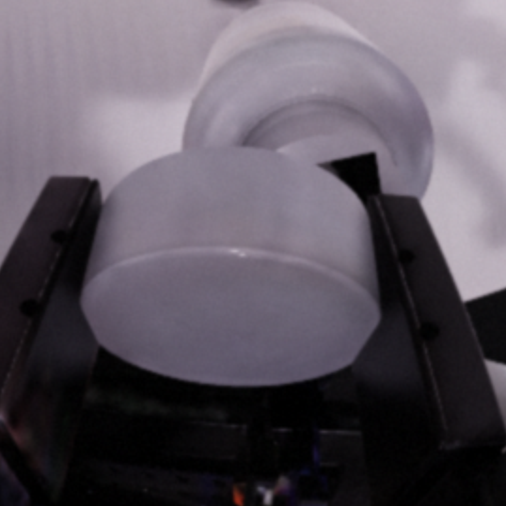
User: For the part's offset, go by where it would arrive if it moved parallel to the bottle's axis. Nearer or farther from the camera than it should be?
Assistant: nearer
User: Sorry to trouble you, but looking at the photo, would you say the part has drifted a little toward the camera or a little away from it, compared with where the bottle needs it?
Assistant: toward
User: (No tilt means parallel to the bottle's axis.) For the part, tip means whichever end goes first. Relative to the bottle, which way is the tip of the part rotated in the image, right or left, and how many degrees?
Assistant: Right, 3.9 degrees
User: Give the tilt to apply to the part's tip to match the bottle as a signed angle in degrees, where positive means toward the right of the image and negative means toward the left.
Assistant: -3.9°
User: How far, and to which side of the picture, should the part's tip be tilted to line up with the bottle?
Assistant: 3.9° to the left
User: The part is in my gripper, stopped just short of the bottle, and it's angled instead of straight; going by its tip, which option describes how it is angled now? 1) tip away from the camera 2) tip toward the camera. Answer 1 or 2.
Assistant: 2
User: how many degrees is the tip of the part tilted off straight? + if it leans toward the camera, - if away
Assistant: +20.1°
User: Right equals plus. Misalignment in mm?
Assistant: -15 mm
